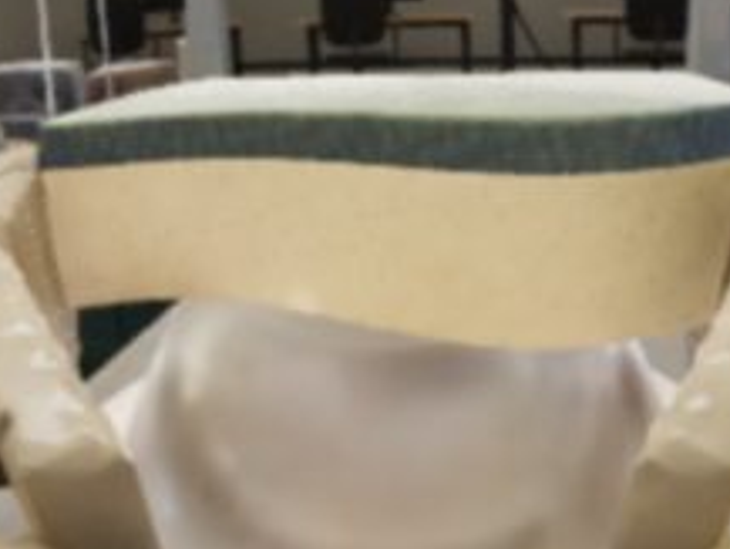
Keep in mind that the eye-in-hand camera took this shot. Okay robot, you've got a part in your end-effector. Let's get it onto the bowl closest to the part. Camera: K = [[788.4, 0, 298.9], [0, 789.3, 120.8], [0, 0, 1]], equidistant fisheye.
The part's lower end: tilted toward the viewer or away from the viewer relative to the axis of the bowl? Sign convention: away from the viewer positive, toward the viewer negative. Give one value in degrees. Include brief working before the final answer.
If it were straight, the part would be seen about 70° from end-on
It's seen about 73° from end-on
Its rear end leans 73 - 70 = 3° away from the viewer, so its lower end points toward the viewer
=> -3

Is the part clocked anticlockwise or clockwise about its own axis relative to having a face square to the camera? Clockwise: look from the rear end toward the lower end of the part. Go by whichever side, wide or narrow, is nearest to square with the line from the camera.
Clockwise

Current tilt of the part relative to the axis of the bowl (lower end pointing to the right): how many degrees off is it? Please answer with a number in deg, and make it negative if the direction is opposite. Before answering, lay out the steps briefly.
Lower end at (392, 260)
30 mm back along its center line: (386, 91)
If it were straight, that would be at (387, 92)
The difference has a component of 1.2 px to the left
At about 5.87 px/mm, that's 1.2 / 5.87 = 0.2 mm
Its rear end leans asin(0.2 / 30) = 0° that way
=> 0

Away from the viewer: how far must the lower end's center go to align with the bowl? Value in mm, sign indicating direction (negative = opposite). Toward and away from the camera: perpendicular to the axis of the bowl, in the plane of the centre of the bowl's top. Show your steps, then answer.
Lower end at (392, 260), bowl at (395, 273)
Gap along the axis ≈ 5.7 mm
Pushed straight on, it lands at (393, 290)
Its miss has a component of 16.9 px toward the viewer
Scale that way ≈ 1.96 px/mm
Offset = 16.9 / 1.96 = 8.6 mm
=> 8.6
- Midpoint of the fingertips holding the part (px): (381, 189)
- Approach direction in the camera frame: [0.05, 0.99, 0.16]
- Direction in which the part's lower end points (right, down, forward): [0.06, 0.99, 0.12]
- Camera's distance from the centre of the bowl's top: 15.1 cm
